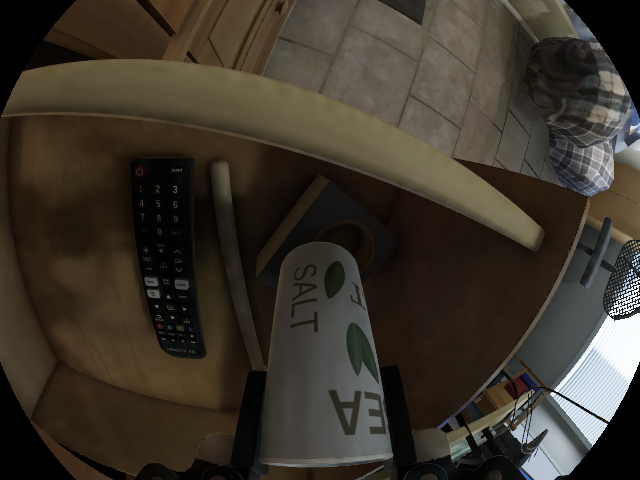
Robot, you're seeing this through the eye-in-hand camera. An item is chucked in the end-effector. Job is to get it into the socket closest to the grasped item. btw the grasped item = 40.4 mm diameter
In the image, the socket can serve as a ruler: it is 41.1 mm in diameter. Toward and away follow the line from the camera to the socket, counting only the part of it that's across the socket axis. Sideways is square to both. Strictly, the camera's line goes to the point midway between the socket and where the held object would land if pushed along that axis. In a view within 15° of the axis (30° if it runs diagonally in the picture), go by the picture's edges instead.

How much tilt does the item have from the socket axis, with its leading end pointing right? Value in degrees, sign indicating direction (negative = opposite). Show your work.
Leading end at [319, 271]
50 mm back along its center line: [322, 357]
If it were straight, that would be at [350, 341]
The difference has a component of 33.3 px left
At about 2.67 px/mm, that's 33.3 / 2.67 = 12.5 mm
Its rear end leans asin(12.5 / 50) = 14° that way, so its leading end points right
So: 14
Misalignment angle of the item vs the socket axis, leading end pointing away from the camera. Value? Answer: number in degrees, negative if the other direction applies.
-4
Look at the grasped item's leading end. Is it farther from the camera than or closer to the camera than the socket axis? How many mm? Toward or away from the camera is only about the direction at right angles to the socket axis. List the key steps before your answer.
Leading end at [319, 271], socket at [343, 253]
Gap along the axis ≈ 23.8 mm
Pushed straight in, it lands at [310, 252]
Its miss has a component of 17.5 px closer to the camera
Scale that way ≈ 1.38 px/mm
Offset = 17.5 / 1.38 = 12.7 mm
So: 12.7 mm closer
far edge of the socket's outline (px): [354, 275]
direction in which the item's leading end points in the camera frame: [-0.03, -0.55, 0.83]
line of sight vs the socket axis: 33°
